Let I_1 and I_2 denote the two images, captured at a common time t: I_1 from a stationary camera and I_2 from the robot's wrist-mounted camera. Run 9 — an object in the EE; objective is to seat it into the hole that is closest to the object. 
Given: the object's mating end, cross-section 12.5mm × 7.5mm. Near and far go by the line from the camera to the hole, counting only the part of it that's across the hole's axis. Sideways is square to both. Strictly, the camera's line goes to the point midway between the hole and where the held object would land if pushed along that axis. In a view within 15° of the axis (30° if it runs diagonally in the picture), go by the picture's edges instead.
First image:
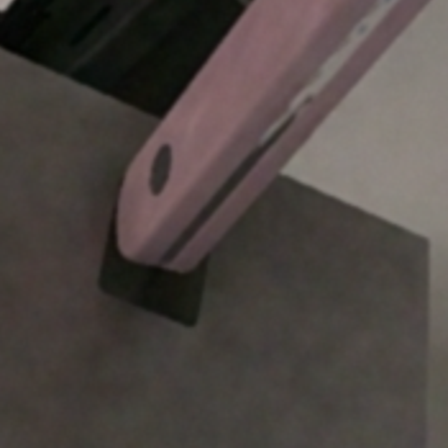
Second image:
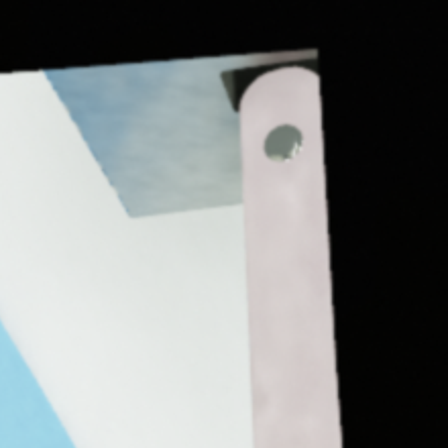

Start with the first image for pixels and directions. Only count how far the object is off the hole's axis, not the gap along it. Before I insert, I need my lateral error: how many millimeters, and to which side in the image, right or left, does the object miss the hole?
2.0 mm, left
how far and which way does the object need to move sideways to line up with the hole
2.0 mm right
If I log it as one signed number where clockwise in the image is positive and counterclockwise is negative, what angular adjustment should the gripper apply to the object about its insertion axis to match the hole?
12°
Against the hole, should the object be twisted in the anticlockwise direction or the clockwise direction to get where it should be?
clockwise
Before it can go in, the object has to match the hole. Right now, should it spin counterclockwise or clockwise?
clockwise
